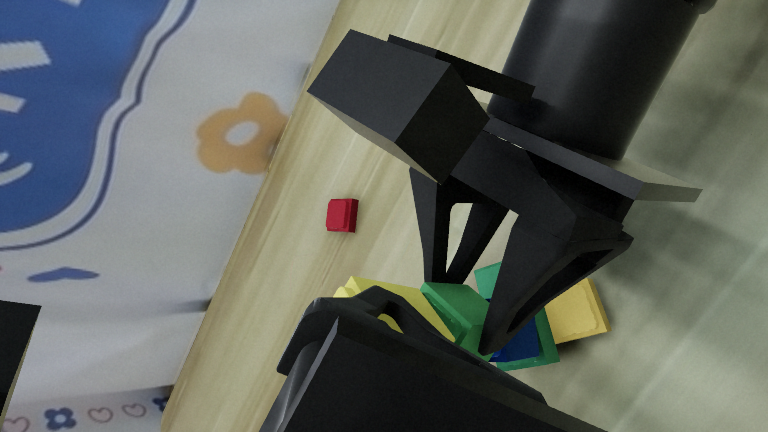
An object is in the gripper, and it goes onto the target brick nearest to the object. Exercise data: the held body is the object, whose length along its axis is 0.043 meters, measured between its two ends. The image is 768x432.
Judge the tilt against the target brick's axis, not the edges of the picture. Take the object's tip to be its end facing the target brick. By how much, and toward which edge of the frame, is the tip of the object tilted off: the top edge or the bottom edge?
6.8° toward the bottom edge
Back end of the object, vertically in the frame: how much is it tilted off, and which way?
6.8°, up
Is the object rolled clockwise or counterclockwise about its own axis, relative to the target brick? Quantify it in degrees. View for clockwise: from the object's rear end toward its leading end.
Clockwise, 4.9°
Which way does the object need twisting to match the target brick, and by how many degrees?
Counterclockwise, 4.9°
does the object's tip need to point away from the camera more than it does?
yes
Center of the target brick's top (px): (423,331)
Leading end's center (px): (417,339)
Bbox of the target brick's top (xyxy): [391, 288, 458, 376]
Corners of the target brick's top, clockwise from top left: (418,288), (458,326), (428,376), (391,334)
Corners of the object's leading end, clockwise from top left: (419,288), (457,339), (416,394), (384,339)
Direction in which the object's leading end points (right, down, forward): [0.76, 0.24, 0.60]
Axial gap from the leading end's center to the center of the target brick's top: 4 mm
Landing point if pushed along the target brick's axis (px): (422,339)
